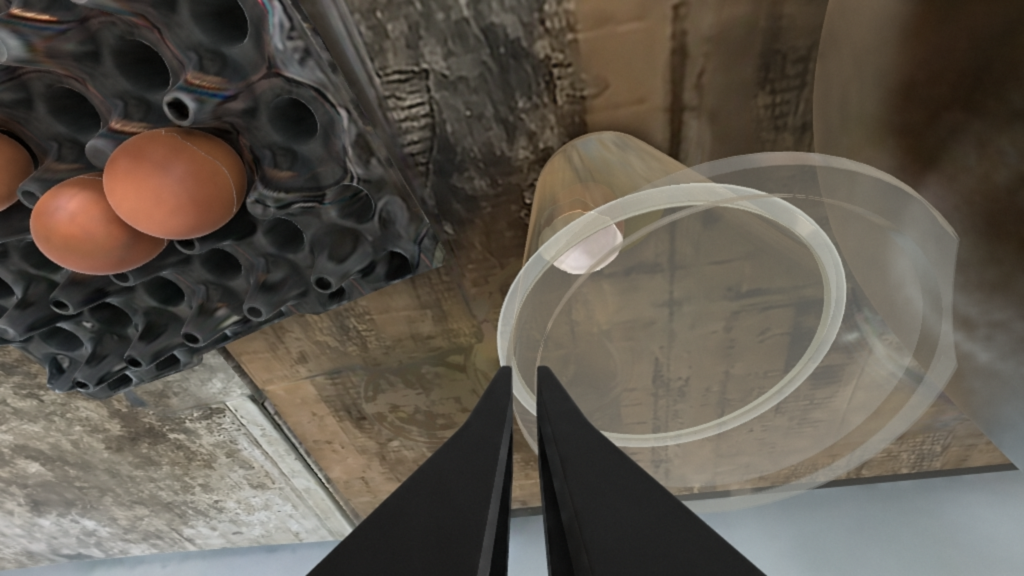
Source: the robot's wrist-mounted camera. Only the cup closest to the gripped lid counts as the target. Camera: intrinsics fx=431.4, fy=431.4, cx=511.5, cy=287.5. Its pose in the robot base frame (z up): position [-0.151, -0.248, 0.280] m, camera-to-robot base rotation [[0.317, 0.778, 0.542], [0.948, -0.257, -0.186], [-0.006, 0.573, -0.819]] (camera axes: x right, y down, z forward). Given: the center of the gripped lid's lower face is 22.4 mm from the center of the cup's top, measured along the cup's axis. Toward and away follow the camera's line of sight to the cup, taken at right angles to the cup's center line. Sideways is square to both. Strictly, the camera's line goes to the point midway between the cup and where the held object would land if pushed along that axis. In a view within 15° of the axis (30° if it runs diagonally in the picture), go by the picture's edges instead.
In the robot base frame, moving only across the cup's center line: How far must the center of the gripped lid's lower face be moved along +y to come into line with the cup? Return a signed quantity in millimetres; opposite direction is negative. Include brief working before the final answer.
Move right ≈ -11.0 mm, along [-0.20, 0.98, 0.00]
Move farther from the camera ≈ 8.5 mm, along [0.98, 0.20, 0.00]
y: -11.0 × 0.98 + 8.5 × 0.2 = -9.1 mm
Final answer: -9.1

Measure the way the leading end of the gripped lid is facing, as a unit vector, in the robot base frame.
[0.09, -0.02, -1.00]

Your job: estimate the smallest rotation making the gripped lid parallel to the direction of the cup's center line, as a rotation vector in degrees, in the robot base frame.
[1, 5, 0]

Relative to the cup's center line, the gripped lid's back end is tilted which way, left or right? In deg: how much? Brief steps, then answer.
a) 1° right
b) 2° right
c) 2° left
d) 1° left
Leading end at [718, 369]
10 mm back along its center line: [735, 396]
If it were straight, that would be at [734, 399]
The difference has a component of 1.6 px right
At about 4.36 px/mm, that's 1.6 / 4.36 = 0.4 mm
Its back end leans asin(0.4 / 10) = 2° that way, so its leading end points left
Final answer: b

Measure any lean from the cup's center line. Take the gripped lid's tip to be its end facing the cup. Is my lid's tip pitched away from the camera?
Yes.

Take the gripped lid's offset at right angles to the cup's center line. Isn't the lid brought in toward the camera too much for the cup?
Yes

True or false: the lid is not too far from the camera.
True

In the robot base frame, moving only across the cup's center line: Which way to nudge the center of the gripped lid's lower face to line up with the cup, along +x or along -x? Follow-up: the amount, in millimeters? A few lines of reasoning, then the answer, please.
Move right ≈ -11.0 mm, along [-0.20, 0.98, 0.00]
Move farther from the camera ≈ 8.5 mm, along [0.98, 0.20, 0.00]
x: -11.0 × -0.2 + 8.5 × 0.98 = 10.5 mm
Final answer: +x, 10.5 mm

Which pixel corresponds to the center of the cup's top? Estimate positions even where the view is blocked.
[664, 347]

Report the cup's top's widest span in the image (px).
359 px

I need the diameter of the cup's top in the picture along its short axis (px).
247 px

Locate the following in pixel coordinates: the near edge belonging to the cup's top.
[597, 213]

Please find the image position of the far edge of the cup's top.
[710, 438]

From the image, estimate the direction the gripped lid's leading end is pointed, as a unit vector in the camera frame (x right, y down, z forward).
[0.01, -0.50, 0.87]

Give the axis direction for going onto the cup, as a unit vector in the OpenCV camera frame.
[0.01, -0.57, 0.82]

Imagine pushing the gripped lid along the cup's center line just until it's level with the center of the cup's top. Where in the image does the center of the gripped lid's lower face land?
[690, 316]

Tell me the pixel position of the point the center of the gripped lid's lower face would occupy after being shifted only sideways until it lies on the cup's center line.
[687, 401]
